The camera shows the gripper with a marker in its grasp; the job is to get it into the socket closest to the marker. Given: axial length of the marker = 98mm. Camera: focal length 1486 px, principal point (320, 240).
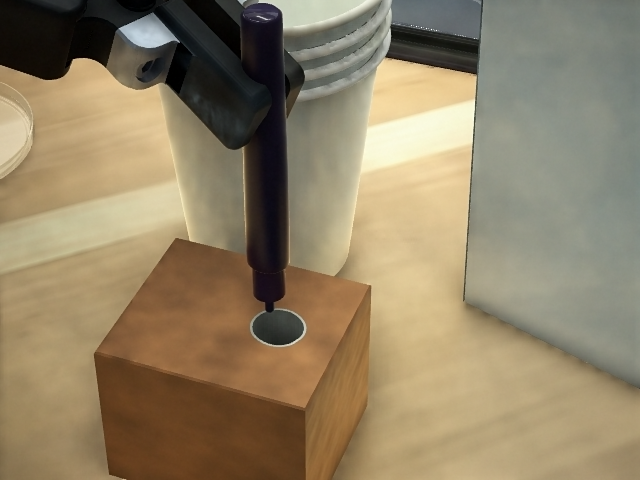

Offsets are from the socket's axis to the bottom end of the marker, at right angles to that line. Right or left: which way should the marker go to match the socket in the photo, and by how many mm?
Right, 2.3 mm

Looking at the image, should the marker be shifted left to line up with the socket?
No

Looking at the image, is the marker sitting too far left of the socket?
Yes

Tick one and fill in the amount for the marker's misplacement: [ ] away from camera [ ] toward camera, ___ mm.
Away from camera, 5.2 mm

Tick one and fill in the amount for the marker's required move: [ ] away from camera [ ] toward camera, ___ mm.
Toward camera, 5.2 mm
